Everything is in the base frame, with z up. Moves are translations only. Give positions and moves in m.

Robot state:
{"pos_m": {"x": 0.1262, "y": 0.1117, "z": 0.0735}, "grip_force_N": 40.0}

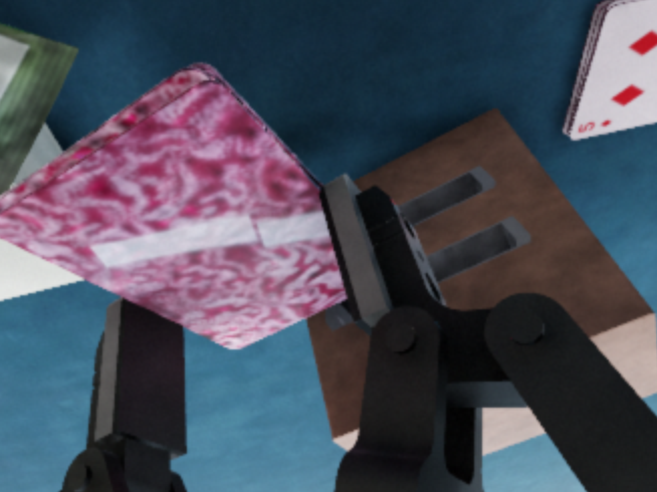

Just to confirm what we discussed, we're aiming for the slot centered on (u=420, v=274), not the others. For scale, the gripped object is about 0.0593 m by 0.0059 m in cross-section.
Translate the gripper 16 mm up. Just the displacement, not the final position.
{"x": 0.0000, "y": 0.0000, "z": 0.0160}
